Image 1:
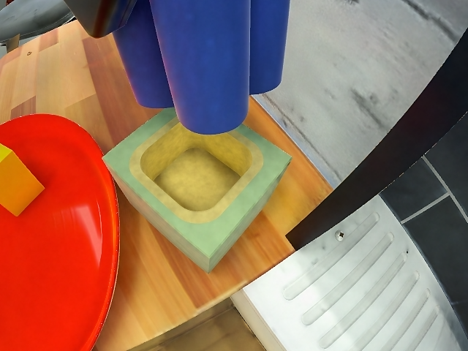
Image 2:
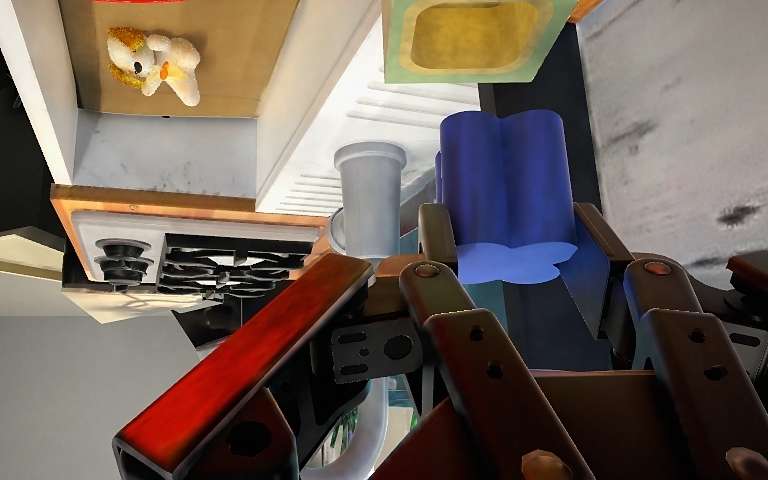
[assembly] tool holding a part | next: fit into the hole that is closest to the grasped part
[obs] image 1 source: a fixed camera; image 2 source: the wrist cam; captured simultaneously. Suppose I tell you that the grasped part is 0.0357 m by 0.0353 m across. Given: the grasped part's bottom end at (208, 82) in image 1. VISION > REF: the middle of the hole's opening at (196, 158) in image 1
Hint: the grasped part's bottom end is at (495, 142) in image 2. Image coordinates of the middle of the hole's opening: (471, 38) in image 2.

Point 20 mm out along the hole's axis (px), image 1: (195, 124)
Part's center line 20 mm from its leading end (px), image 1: (200, 18)
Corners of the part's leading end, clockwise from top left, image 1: (125, 98), (201, 46), (290, 74), (220, 147)
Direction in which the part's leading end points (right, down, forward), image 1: [0.03, 0.54, 0.84]
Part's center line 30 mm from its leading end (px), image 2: (502, 234)
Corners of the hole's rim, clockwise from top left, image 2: (419, 2), (547, 1), (514, 68), (408, 69)
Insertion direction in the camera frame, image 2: [-0.04, -0.97, 0.23]
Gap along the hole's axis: 35.0 mm
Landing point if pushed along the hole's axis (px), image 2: (486, 39)
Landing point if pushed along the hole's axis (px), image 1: (205, 151)

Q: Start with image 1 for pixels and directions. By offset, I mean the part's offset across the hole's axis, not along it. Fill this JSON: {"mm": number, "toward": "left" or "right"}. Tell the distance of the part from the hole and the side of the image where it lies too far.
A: {"mm": 3.9, "toward": "right"}

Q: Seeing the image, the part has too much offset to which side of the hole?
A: The right

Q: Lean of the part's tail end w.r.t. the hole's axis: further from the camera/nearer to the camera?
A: Further

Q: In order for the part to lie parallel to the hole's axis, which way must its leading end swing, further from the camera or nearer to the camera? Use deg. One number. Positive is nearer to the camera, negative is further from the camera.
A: -4

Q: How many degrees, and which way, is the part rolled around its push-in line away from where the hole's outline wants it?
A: 3° counterclockwise.

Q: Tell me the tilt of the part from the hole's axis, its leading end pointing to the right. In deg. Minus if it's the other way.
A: 7

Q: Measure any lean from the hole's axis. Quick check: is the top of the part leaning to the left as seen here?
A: Yes.

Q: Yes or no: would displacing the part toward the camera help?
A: Yes

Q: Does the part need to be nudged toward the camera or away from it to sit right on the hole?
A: Toward it

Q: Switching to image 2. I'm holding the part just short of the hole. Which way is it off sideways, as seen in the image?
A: Right.

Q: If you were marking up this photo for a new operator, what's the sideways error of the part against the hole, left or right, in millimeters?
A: Right, 4.6 mm
